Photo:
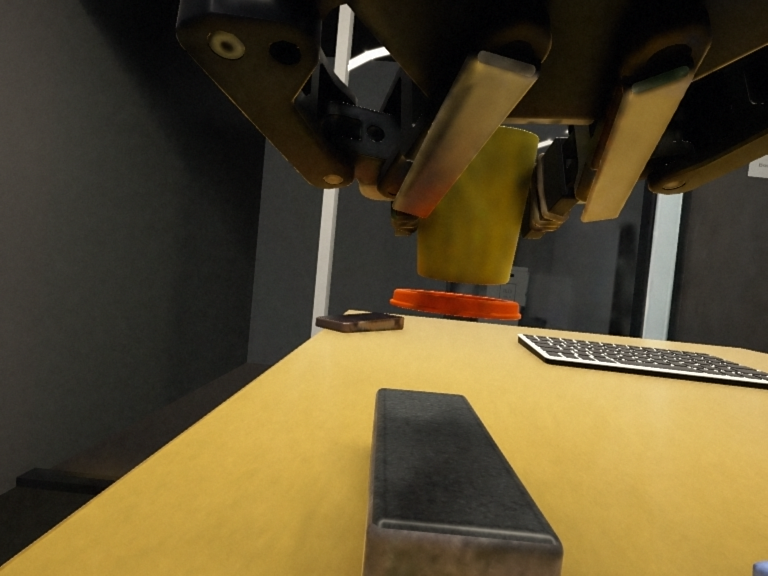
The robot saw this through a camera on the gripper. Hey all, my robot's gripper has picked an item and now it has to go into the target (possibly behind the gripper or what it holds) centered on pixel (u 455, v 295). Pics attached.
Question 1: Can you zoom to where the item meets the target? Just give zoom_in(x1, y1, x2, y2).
zoom_in(370, 130, 580, 340)
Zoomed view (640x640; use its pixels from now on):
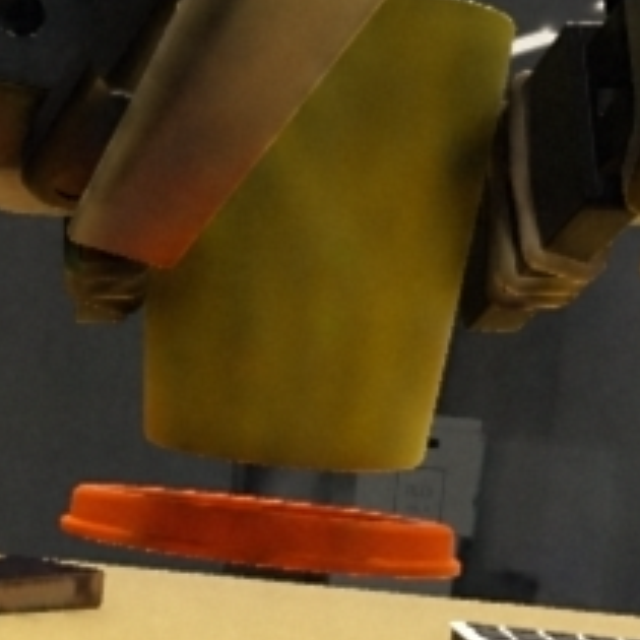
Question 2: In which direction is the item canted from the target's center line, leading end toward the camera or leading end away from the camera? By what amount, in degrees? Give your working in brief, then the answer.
If it were straight, the item would be seen about 91° from end-on
It's seen about 84° from end-on
Its upper end leans 91 - 84 = 7° toward the camera, so its leading end points away from the camera
So: 7° away
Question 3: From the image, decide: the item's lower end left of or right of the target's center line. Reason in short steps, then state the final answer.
Leading end at (280, 450), target at (260, 505)
Gap along the axis ≈ 7.5 mm
Pushed straight in, it lands at (274, 507)
Its miss has a component of 14.6 px right
Scale that way ≈ 7.66 px/mm
Offset = 14.6 / 7.66 = 1.9 mm
So: Right
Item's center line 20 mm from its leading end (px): (296, 298)
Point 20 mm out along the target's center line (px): (275, 355)
